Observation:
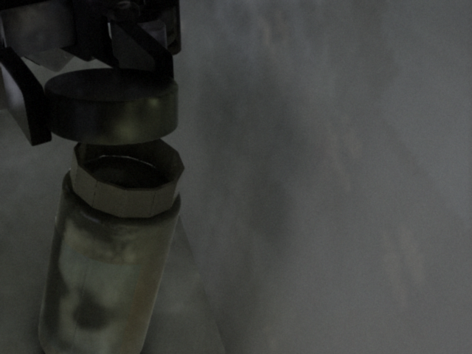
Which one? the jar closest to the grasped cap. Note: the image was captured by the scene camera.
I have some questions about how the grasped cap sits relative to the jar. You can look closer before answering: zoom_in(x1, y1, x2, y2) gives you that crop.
zoom_in(0, 0, 290, 290)
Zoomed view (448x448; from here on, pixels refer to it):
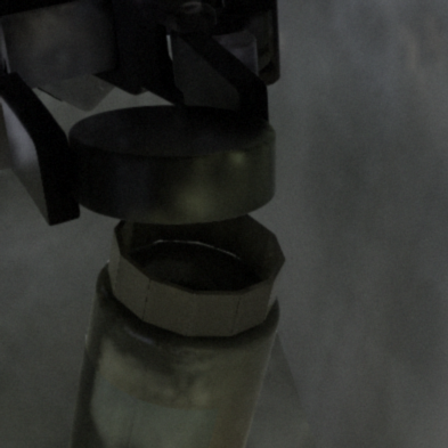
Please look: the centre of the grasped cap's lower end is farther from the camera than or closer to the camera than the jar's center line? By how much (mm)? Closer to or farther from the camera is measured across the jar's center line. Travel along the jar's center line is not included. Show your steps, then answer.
Bottom at (175, 191), jar at (201, 244)
Gap along the axis ≈ 10.4 mm
Pushed straight on, it lands at (168, 230)
Its miss has a component of 6.8 px farther from the camera
Scale that way ≈ 2.43 px/mm
Offset = 6.8 / 2.43 = 2.8 mm
So: Farther, 2.8 mm
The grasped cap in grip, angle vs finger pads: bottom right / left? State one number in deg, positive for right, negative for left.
-8
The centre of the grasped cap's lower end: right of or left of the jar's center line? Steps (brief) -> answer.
Bottom at (175, 191), jar at (201, 244)
Gap along the axis ≈ 10.4 mm
Pushed straight on, it lands at (168, 230)
Its miss has a component of 35.2 px left
Scale that way ≈ 4.5 px/mm
Offset = 35.2 / 4.5 = 7.8 mm
So: Left
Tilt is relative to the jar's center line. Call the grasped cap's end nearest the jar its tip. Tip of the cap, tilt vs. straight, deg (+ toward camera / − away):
12°
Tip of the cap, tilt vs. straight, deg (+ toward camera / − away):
12°
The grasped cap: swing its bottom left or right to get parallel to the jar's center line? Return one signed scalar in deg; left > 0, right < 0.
11
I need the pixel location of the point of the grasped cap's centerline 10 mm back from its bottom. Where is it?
(174, 148)
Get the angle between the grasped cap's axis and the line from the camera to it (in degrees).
72°
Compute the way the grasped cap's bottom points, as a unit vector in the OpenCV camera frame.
[-0.04, 0.93, 0.38]
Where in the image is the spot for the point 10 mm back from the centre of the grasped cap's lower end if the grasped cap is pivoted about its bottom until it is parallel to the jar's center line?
(182, 153)
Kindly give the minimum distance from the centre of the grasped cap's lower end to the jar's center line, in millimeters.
8.3 mm
